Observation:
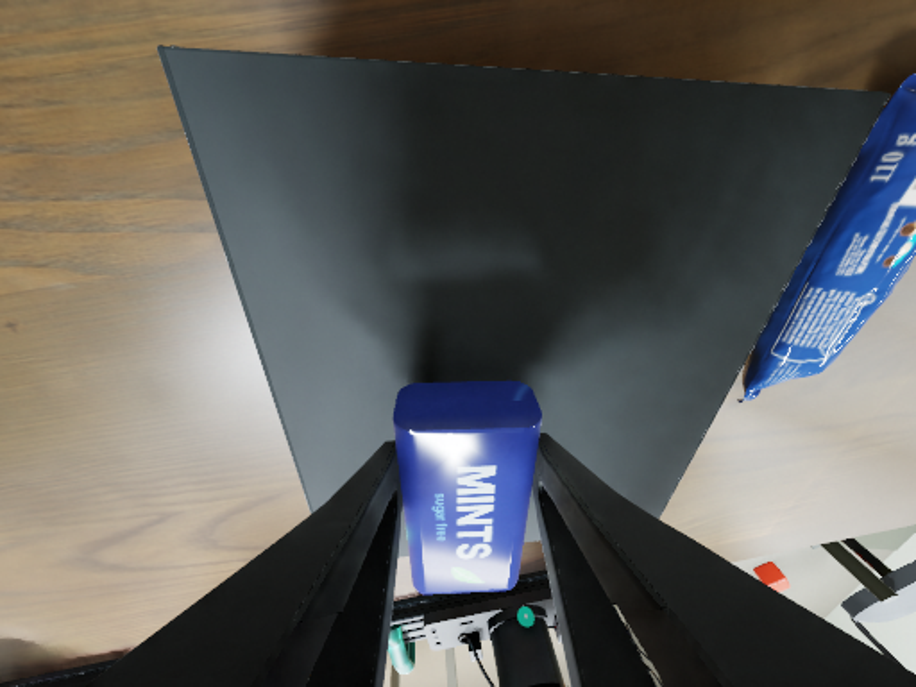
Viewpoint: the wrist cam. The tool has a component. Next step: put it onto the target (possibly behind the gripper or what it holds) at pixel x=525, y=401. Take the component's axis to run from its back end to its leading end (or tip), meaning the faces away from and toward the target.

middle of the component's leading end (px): (463, 469)
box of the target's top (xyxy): [149, 40, 899, 567]
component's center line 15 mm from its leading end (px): (466, 506)
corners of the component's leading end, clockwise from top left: (406, 381), (521, 379), (505, 533), (420, 536)
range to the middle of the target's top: 13.0 cm
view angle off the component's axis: 48 degrees
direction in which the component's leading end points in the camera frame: [-0.04, -0.45, 0.89]
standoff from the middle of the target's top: 16 mm
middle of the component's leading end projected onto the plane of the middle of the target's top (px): (457, 435)
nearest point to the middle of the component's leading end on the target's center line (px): (540, 431)
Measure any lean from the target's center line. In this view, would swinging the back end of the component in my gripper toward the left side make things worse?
Yes
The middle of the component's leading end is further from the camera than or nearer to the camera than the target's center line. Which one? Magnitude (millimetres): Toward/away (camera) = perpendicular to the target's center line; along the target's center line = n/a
7 mm further
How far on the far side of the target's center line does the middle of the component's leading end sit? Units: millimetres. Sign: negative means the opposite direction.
+7
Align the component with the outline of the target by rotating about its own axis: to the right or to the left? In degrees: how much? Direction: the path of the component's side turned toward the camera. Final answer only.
1 degree right
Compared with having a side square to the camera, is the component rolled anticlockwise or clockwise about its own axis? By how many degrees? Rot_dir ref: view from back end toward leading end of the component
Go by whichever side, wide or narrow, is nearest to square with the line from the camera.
3 degrees clockwise
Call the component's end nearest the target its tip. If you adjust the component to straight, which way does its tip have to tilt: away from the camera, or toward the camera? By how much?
Toward the camera, 4 degrees
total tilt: 5 degrees
